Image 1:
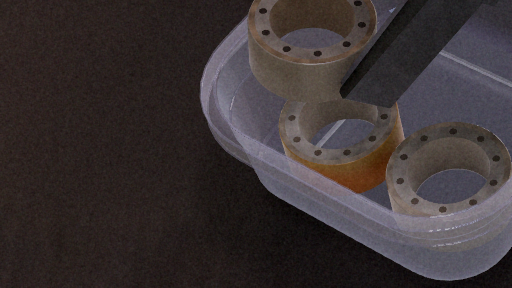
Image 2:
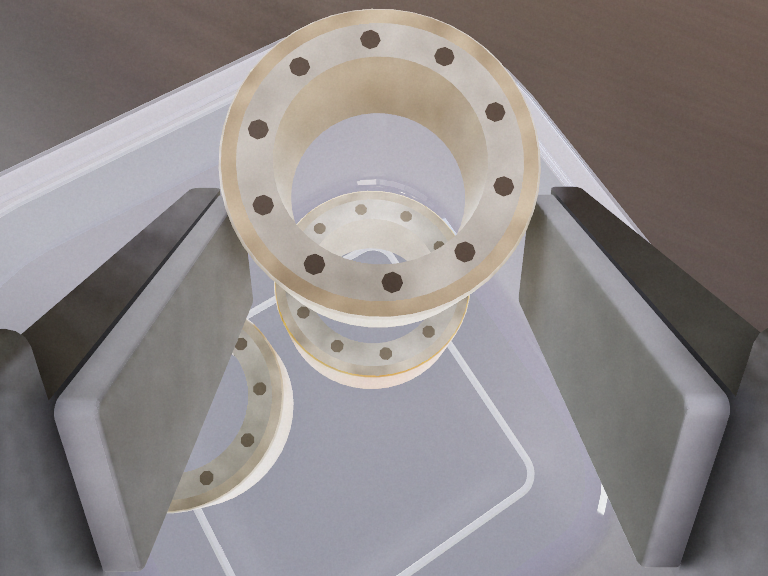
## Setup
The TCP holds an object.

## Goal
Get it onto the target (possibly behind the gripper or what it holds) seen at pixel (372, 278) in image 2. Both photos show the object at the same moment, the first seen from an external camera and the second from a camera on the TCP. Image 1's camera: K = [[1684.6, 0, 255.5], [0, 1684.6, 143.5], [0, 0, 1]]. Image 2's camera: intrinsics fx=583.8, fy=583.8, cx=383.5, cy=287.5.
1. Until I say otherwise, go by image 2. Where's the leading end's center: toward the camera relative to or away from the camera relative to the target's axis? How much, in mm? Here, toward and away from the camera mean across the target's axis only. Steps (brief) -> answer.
Image 2: leading end at [378, 196], target at [372, 278]
Image 1: leading end at [312, 57], target at [337, 117]
Let g be the gap along the axis, d the offset away from image 2's camera, and s the offset to the right in image 2
s ≈ 0.0 mm
In image 2 it looks 12.9 mm out along the axis: 0.31 g + 0.95 d = 12.9
In image 1 it looks 20.8 mm out along the axis: 0.65 g - 0.06 d + 0.76 s = 20.8
Solving: g = 32.3 mm, d = 3.0 mm
Final answer: Away, 3.0 mm

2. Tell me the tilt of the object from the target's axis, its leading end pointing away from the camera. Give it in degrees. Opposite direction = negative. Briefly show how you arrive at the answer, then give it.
Leading end at [378, 196]
10 mm back along its center line: [379, 176]
If it were straight, that would be at [380, 164]
The difference has a component of 11.5 px toward the camera
At about 6.4 px/mm, that's 11.5 / 6.4 = 1.8 mm
Its back end leans asin(1.8 / 10) = 10° that way, so its leading end points away from the camera
Final answer: +10
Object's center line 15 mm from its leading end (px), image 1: [312, 24]
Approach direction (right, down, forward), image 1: [0.20, 0.62, 0.76]
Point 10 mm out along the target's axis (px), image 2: [374, 262]
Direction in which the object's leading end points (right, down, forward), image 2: [-0.03, 0.12, 0.99]
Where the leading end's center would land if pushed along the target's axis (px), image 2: [373, 265]
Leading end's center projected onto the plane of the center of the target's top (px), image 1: [329, 120]
